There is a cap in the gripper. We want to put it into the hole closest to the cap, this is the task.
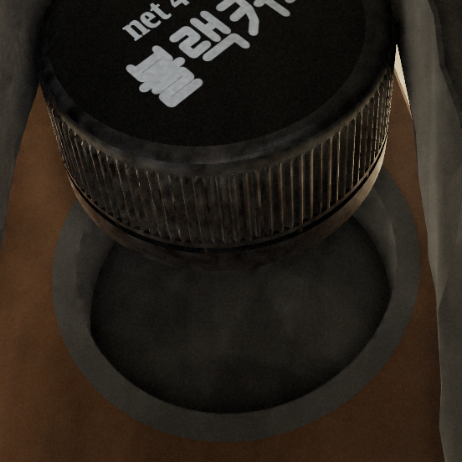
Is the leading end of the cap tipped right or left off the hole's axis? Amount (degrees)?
0.4° left
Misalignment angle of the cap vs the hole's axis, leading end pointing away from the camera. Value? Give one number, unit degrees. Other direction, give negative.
0.8
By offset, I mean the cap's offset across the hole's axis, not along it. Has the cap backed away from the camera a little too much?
Yes
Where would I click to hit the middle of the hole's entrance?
(236, 249)
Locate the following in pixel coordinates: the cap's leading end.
(225, 126)
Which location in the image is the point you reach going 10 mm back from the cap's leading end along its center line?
(221, 72)
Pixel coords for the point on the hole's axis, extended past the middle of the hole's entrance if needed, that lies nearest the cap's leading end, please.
(230, 177)
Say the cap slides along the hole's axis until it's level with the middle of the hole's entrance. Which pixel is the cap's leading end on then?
(232, 199)
